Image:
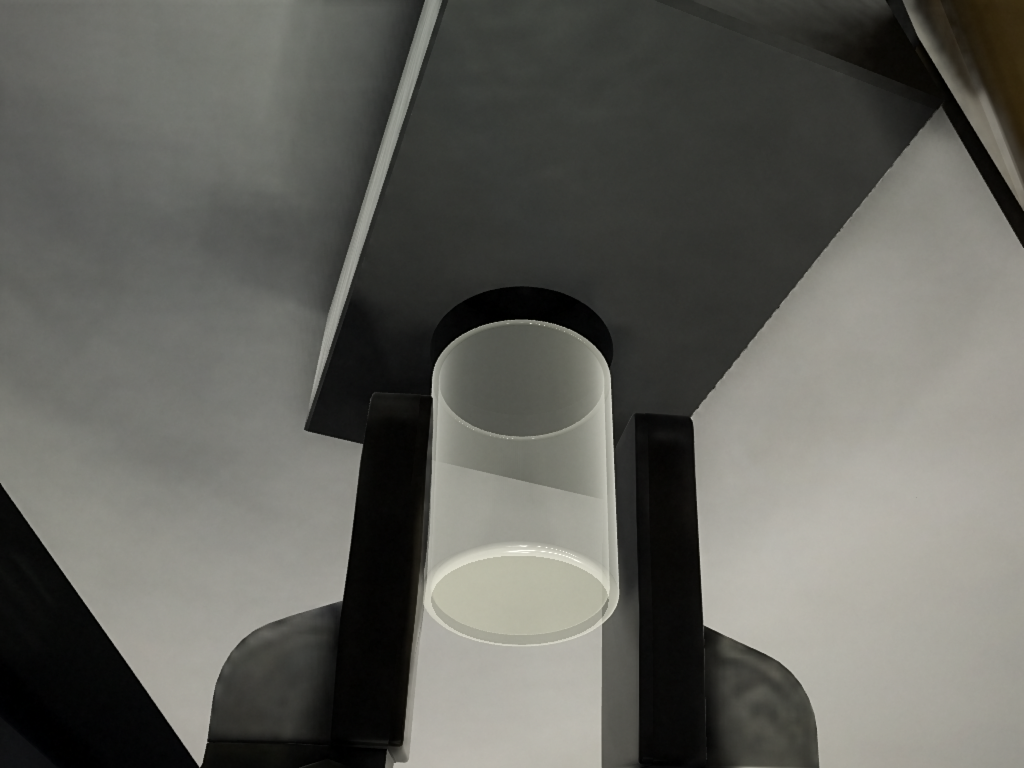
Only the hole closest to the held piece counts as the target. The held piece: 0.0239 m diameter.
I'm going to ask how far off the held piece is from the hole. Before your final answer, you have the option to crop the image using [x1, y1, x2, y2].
[260, 240, 750, 730]
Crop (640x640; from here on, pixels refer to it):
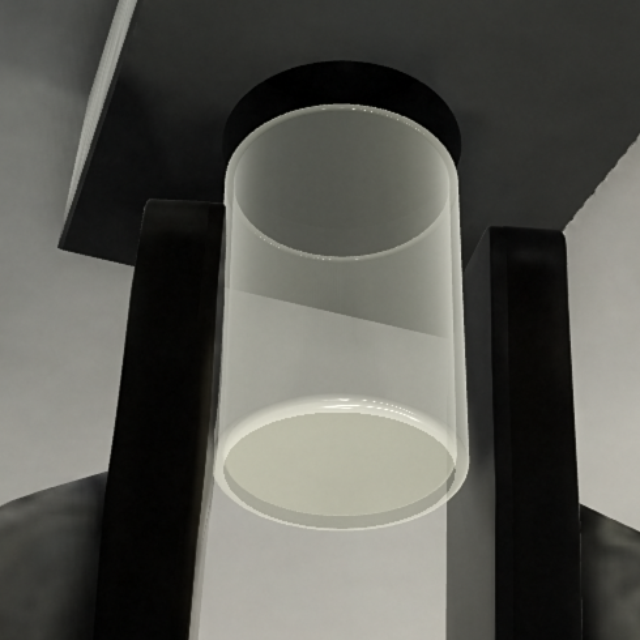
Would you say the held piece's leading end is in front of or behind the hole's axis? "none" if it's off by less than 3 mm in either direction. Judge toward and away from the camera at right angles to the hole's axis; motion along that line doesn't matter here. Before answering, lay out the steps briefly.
Leading end at (341, 187), hole at (341, 150)
Gap along the axis ≈ 2.9 mm
Pushed straight in, it lands at (341, 166)
Its miss has a component of 15.6 px away from the viewer
Scale that way ≈ 6.67 px/mm
Offset = 15.6 / 6.67 = 2.3 mm
=> none
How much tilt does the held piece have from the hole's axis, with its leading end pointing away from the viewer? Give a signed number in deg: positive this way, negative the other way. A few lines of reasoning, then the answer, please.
If it were straight, the held piece would be seen about 47° from end-on
It's seen about 47° from end-on
Its rear end leans 47 - 47 = 0°
=> 0
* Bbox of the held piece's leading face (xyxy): [226, 102, 457, 260]
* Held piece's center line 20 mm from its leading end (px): (341, 346)
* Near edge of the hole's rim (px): (341, 60)
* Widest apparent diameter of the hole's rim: 239 px
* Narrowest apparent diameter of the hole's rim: 167 px
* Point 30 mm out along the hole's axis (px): (341, 399)
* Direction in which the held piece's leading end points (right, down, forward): [0.01, -0.73, 0.68]
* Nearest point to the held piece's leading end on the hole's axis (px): (341, 171)
